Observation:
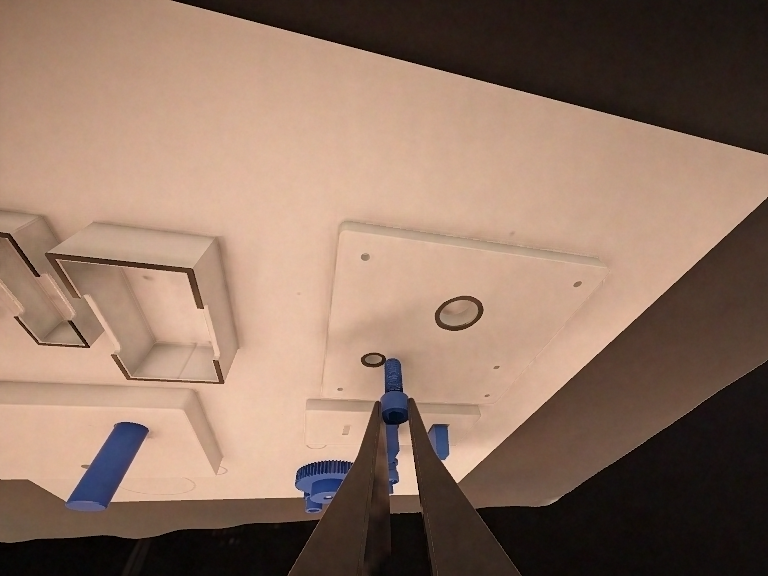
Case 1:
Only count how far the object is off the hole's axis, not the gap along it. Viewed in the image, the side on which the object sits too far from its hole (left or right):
Right
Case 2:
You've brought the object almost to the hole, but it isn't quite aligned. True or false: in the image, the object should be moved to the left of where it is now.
True
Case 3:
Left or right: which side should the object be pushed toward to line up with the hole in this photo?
left
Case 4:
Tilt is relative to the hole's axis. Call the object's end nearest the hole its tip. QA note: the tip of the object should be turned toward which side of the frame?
Left
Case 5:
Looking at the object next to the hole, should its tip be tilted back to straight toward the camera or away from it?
Its tip should be tilted back toward the camera.
